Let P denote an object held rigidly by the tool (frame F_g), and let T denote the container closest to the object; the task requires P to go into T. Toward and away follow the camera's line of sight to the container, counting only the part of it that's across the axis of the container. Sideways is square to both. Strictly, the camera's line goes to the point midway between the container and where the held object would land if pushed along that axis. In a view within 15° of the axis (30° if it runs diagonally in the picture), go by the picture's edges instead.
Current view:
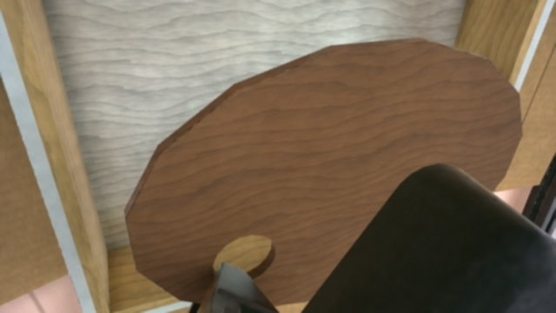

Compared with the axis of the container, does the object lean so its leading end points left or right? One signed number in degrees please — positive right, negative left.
-1
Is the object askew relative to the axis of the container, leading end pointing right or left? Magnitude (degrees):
left, 1 degree
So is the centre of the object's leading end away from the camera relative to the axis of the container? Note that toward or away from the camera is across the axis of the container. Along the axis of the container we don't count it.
yes
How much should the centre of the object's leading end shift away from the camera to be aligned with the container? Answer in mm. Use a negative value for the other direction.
-6
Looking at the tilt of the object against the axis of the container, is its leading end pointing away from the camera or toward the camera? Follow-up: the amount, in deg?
toward, 1 degree
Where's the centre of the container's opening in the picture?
(321, 148)
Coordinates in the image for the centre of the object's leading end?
(350, 186)
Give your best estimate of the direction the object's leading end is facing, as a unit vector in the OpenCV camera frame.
[-0.38, -0.52, 0.77]
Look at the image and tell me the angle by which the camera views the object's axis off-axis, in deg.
49 degrees
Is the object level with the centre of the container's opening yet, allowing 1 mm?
no
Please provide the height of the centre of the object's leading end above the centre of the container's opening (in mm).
21 mm
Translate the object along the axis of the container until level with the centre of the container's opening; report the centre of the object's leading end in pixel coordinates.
(326, 158)
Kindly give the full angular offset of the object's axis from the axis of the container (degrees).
1 degree
